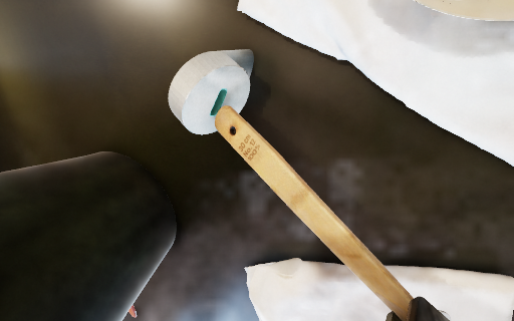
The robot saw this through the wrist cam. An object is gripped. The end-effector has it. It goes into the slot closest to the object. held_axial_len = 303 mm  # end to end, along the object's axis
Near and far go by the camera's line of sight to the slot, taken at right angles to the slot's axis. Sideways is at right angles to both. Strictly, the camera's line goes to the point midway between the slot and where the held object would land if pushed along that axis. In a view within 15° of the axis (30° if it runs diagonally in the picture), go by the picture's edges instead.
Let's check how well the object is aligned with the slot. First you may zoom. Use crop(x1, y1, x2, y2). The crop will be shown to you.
crop(180, 60, 320, 200)
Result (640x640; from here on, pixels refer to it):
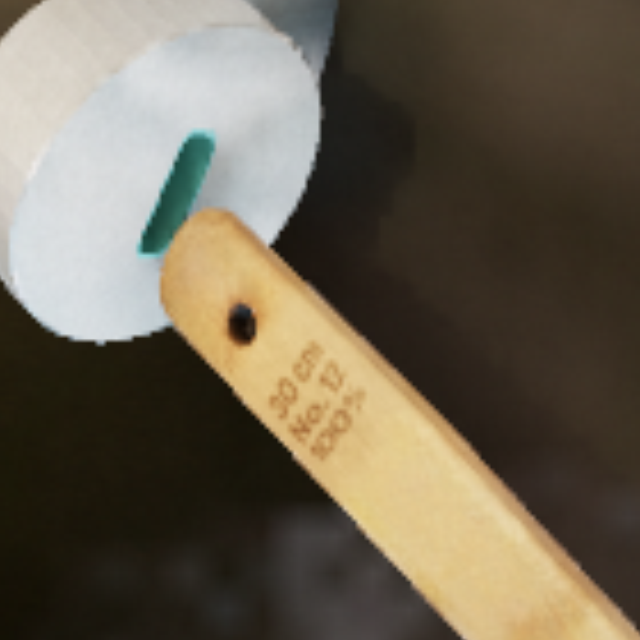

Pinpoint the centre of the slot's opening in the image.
(177, 195)

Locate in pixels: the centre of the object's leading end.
(183, 246)

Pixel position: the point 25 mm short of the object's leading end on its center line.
(273, 341)

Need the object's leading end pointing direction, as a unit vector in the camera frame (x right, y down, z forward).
[-0.64, -0.67, 0.37]

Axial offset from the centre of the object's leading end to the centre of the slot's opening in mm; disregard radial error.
2 mm

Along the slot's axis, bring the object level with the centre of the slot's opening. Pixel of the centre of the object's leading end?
(176, 239)

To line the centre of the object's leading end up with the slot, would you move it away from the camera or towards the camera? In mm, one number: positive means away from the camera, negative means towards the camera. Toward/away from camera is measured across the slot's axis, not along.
-8

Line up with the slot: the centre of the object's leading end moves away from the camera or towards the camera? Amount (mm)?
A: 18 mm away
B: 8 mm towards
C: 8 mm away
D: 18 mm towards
B

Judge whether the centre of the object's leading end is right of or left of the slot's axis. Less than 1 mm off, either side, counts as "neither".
Left

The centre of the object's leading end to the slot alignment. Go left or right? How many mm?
5 mm right
